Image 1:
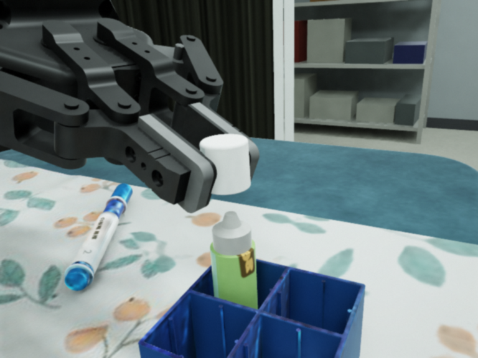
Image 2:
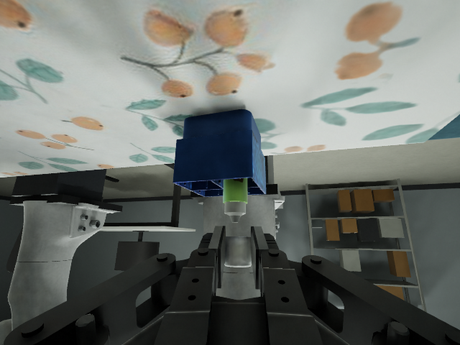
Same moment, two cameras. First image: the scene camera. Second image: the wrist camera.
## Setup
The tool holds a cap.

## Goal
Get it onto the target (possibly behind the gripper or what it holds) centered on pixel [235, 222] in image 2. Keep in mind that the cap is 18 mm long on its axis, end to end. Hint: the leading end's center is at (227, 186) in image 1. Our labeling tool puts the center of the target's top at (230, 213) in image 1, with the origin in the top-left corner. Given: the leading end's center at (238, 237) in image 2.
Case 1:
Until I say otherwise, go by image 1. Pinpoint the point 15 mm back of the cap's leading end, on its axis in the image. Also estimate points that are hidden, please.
(224, 148)
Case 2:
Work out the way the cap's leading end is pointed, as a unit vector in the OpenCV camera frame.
[0.06, 0.93, 0.35]
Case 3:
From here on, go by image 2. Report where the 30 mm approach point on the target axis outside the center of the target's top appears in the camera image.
(234, 268)
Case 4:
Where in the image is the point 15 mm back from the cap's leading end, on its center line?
(237, 260)
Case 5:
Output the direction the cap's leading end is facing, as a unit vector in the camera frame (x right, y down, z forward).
[0.01, -0.95, 0.30]
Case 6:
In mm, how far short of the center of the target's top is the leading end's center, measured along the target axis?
9.9 mm
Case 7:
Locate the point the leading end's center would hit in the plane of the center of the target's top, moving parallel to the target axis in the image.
(238, 222)
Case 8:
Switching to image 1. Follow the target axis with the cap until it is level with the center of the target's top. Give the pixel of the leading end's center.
(228, 209)
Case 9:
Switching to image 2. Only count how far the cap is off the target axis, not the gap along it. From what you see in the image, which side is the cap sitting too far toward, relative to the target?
The right
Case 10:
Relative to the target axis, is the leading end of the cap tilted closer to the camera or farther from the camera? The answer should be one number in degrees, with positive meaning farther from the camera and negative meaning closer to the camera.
1
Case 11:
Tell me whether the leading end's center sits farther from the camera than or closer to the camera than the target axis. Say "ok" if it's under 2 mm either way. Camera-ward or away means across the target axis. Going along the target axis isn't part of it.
closer
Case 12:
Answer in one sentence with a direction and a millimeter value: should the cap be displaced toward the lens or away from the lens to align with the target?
It should be displaced 3.0 mm away from the lens.
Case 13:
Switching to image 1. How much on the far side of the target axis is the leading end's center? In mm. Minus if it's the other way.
3.6
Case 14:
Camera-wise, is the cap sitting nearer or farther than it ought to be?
farther
